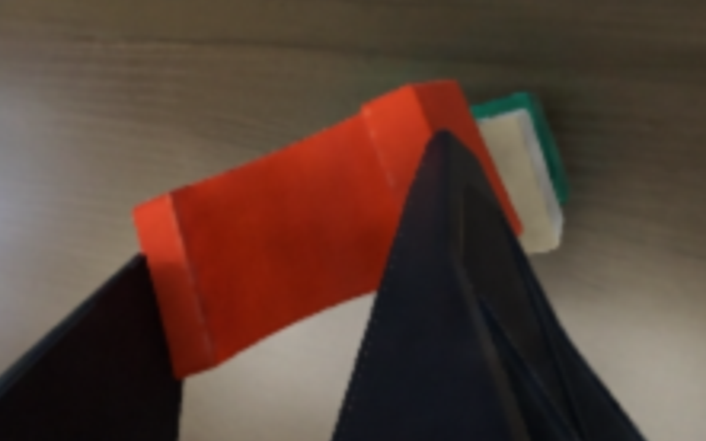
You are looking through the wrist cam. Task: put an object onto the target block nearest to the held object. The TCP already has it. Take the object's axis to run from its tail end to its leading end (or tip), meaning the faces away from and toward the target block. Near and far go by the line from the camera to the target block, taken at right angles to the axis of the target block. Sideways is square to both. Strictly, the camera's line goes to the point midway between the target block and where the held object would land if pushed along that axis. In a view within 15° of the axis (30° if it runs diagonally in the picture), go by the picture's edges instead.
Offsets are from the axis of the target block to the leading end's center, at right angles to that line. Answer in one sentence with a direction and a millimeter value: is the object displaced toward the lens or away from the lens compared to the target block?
It is displaced 1.8 mm away from the lens.
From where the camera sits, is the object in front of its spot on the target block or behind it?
behind
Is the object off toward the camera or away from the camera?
away from the camera
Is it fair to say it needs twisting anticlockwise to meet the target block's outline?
No
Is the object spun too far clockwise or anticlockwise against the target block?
anticlockwise
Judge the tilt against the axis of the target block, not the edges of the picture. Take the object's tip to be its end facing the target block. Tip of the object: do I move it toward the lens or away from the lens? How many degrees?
Away from the lens, 4°
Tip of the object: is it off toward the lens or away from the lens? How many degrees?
Toward the lens, 4°
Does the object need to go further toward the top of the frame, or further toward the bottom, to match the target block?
Further toward the bottom
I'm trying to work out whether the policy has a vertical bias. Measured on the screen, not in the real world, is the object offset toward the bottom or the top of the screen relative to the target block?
Top
